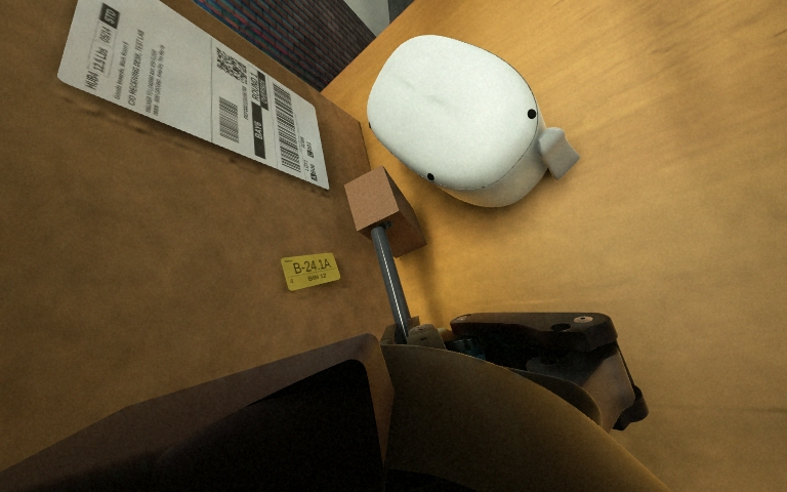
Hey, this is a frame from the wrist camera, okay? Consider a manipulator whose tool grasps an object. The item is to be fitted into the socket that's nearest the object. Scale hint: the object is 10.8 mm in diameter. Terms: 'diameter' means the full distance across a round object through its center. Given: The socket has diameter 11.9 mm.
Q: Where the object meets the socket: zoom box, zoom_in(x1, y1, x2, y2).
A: zoom_in(330, 190, 440, 300)
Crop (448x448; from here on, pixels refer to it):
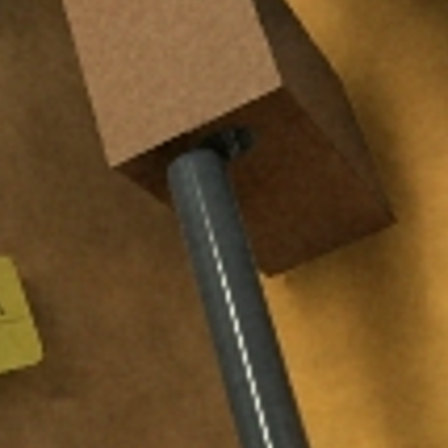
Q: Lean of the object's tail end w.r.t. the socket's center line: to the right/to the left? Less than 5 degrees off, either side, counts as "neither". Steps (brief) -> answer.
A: Leading end at (194, 162)
50 mm back along its center line: (265, 411)
If it were straight, that would be at (274, 415)
The difference has a component of 7.0 px to the left
At about 6.08 px/mm, that's 7.0 / 6.08 = 1.2 mm
Its tail end leans asin(1.2 / 50) = 1° that way, so its leading end points to the right
So: neither
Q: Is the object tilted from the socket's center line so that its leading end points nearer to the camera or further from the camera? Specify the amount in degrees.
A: Further, 4 degrees
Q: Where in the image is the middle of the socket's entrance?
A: (224, 146)
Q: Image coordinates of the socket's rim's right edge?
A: (254, 136)
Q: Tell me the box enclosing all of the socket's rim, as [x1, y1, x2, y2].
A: [193, 128, 254, 163]
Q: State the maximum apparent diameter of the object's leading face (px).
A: 59 px
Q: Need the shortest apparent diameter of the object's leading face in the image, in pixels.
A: 31 px
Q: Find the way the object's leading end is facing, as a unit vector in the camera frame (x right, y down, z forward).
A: [-0.26, -0.85, 0.46]
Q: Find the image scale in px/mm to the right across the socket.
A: 5.3
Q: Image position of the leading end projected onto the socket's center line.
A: (228, 158)
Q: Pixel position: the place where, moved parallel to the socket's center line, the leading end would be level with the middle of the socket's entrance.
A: (190, 150)
